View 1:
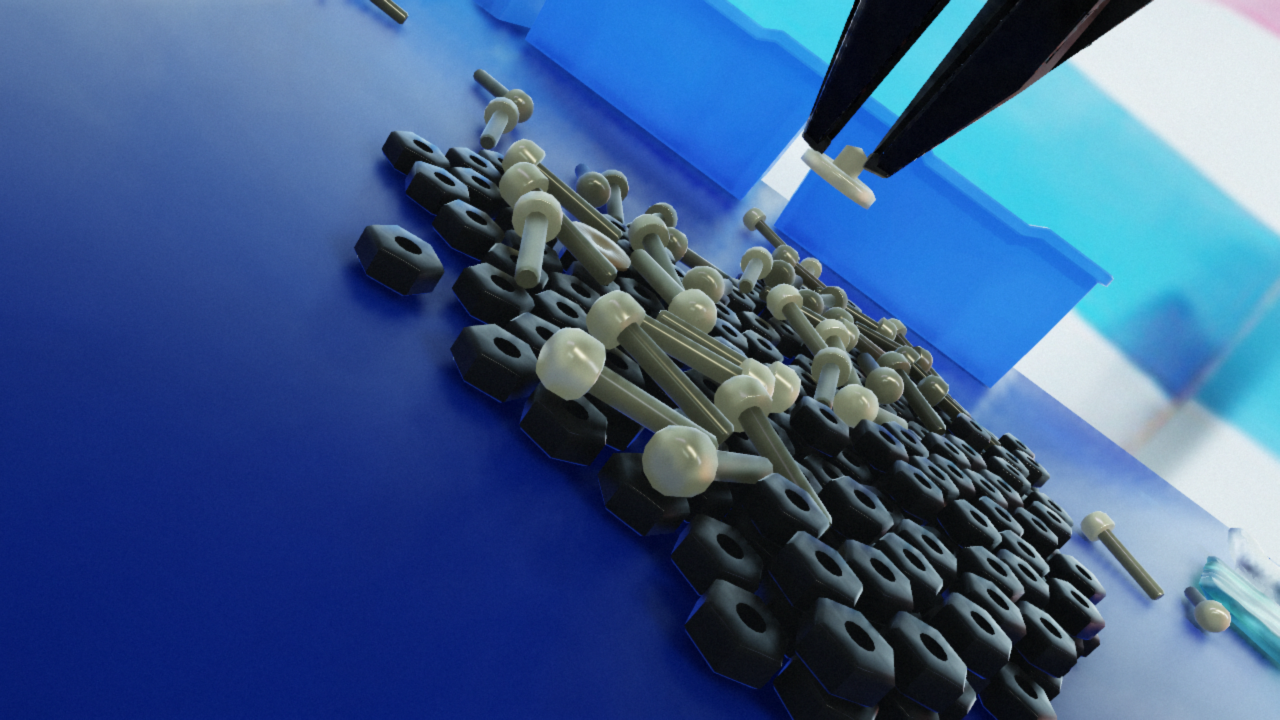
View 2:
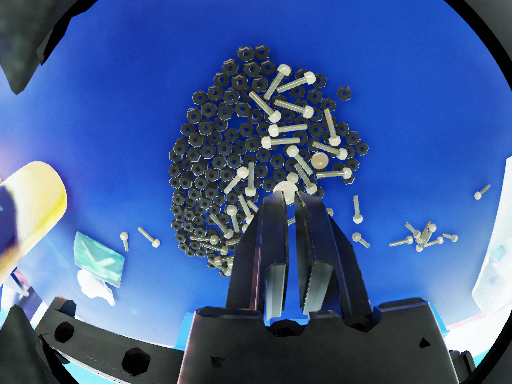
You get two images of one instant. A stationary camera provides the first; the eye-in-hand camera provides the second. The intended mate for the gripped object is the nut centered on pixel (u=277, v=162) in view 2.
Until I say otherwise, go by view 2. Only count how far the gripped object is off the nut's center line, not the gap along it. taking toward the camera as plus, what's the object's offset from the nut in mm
-5 mm
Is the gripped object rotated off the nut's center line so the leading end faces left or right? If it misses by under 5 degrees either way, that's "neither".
neither
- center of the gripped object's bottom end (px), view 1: (834, 183)
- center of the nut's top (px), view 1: (732, 351)
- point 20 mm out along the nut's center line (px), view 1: (821, 238)
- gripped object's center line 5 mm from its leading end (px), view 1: (858, 153)
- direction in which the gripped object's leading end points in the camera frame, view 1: [-0.57, 0.75, 0.34]
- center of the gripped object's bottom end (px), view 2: (285, 192)
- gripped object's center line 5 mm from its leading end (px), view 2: (286, 197)
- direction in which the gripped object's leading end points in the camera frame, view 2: [0.05, -0.46, 0.89]
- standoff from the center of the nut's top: 2.6 cm
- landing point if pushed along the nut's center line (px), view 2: (282, 170)
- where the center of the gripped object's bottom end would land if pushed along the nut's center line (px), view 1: (719, 331)
